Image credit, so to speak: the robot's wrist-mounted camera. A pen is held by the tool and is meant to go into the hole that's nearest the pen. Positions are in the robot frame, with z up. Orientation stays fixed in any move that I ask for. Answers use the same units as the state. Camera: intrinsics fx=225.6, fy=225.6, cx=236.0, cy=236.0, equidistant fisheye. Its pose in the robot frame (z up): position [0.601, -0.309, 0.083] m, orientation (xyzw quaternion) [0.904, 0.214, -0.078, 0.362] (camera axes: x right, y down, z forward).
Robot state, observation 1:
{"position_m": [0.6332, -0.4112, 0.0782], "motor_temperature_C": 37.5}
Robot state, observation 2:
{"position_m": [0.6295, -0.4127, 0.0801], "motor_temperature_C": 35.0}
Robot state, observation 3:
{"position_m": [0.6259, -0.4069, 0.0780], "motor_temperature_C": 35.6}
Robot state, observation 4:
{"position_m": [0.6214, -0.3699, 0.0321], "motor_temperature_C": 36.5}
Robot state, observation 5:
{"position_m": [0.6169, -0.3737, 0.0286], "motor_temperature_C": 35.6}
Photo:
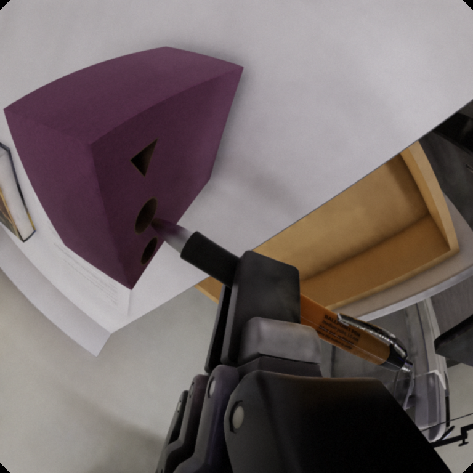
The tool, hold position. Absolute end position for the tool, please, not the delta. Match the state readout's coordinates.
[0.6169, -0.3737, 0.0286]

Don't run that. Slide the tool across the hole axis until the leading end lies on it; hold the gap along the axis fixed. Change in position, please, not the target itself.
[0.0000, 0.0041, 0.0027]

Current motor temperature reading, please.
35.6 C
